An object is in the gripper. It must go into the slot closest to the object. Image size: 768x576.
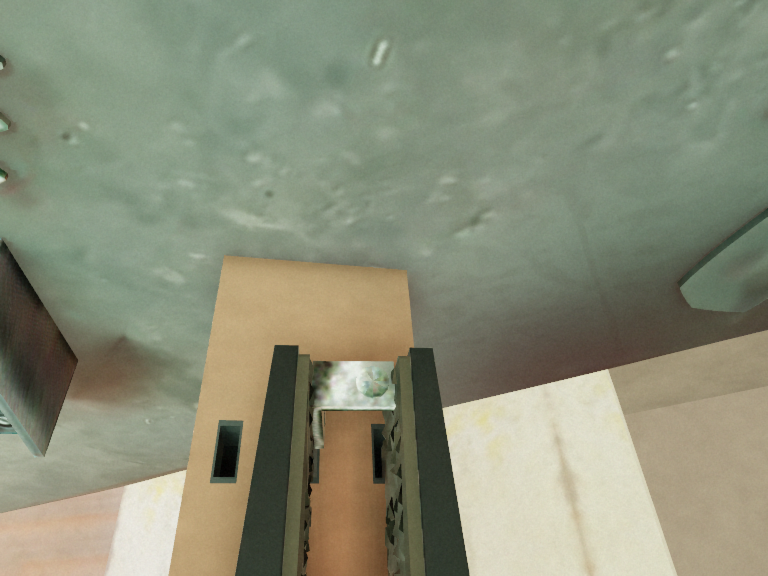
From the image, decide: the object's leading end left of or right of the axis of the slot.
right
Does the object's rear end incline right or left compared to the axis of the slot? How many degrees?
7° left
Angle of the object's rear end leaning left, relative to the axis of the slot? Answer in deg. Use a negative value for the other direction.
7
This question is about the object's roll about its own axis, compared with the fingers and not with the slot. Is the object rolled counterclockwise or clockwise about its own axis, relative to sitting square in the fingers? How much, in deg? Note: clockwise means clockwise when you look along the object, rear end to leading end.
0°
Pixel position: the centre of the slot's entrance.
(307, 451)
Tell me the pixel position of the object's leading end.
(320, 430)
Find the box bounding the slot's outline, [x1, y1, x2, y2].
[296, 427, 318, 477]
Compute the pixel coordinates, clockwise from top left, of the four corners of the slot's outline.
(298, 427), (318, 427), (316, 477), (296, 477)
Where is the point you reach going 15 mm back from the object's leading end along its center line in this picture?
(318, 400)
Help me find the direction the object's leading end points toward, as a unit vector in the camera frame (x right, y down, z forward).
[-0.07, 0.60, 0.80]
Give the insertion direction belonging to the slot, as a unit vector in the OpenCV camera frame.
[-0.19, 0.59, 0.79]
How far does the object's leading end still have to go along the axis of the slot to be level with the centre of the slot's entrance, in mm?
14.3 mm
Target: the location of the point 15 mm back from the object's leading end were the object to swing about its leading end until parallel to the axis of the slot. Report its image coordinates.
(328, 400)
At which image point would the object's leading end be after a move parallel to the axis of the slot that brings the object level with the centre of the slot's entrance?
(314, 452)
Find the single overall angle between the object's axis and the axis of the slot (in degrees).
7
